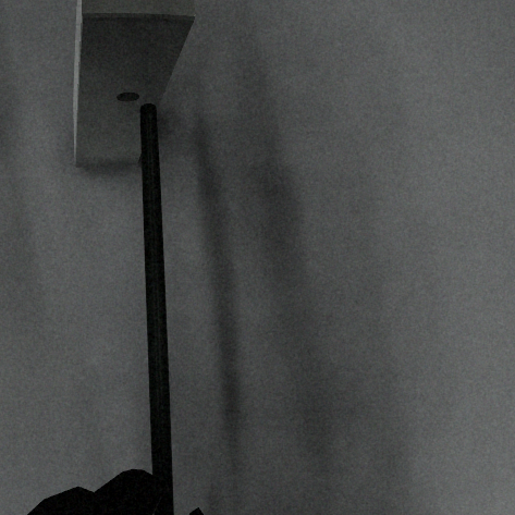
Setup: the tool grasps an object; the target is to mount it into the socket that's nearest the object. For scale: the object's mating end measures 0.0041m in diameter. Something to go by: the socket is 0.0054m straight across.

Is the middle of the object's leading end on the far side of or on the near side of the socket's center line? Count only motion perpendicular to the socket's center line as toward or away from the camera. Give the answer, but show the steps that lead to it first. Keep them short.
Leading end at (148, 104), socket at (128, 97)
Gap along the axis ≈ 3.6 mm
Pushed straight in, it lands at (147, 92)
Its miss has a component of 3.9 px to the near side
Scale that way ≈ 1.77 px/mm
Offset = 3.9 / 1.77 = 2.2 mm
Answer: Near side
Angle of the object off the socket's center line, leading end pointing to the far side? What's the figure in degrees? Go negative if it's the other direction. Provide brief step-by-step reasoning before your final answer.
If it were straight, the object would be seen about 64° from end-on
It's seen about 63° from end-on
Its back end leans 64 - 63 = 1° to the near side, so its leading end points to the far side
Answer: 1
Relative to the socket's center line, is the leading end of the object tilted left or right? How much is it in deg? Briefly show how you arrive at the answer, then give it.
Leading end at (148, 104)
50 mm back along its center line: (156, 305)
If it were straight, that would be at (158, 306)
The difference has a component of 2.1 px left
At about 4.53 px/mm, that's 2.1 / 4.53 = 0.5 mm
Its back end leans asin(0.5 / 50) = 1° that way, so its leading end points right
Answer: 1 deg right
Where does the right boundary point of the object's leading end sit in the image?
(156, 104)
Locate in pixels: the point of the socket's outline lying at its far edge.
(128, 101)
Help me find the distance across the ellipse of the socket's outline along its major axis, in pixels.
23
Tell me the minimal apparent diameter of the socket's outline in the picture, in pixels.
9
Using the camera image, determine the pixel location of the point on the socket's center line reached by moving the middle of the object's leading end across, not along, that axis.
(128, 109)
